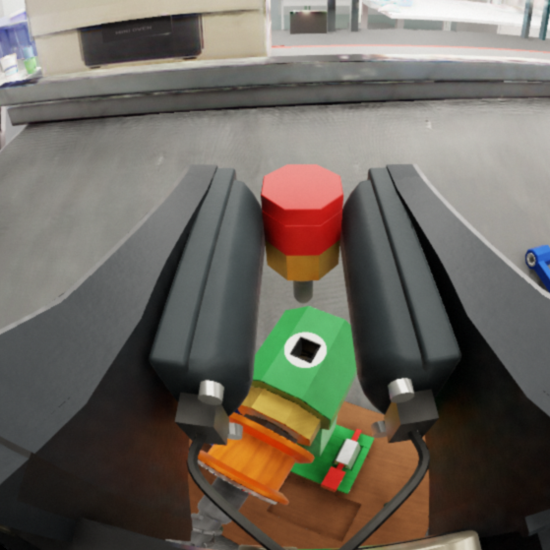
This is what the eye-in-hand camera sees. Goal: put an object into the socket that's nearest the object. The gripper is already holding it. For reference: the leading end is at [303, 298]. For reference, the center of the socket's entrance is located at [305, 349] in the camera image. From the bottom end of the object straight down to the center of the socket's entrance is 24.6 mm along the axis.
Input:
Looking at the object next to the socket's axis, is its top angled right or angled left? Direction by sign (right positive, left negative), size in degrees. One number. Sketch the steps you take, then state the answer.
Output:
Leading end at [303, 298]
30 mm back along its center line: [302, 211]
If it were straight, that would be at [300, 215]
The difference has a component of 2.1 px right
At about 4.8 px/mm, that's 2.1 / 4.8 = 0.4 mm
Its top leans asin(0.4 / 30) = 1° that way, so its leading end points left
So: 1
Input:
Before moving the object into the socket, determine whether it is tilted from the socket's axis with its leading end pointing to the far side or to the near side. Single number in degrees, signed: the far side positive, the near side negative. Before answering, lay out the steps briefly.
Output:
If it were straight, the object would be seen about 35° from end-on
It's seen about 37° from end-on
Its top leans 37 - 35 = 2° to the far side, so its leading end points to the near side
So: -2
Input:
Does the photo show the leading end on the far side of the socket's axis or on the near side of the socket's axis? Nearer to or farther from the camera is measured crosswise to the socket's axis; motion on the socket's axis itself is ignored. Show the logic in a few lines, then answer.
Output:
Leading end at [303, 298], socket at [305, 349]
Gap along the axis ≈ 24.6 mm
Pushed straight in, it lands at [305, 341]
Its miss has a component of 7.9 px to the far side
Scale that way ≈ 2.71 px/mm
Offset = 7.9 / 2.71 = 2.9 mm
So: far side
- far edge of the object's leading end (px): [303, 292]
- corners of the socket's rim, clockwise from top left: [300, 337], [320, 345], [310, 362], [290, 353]
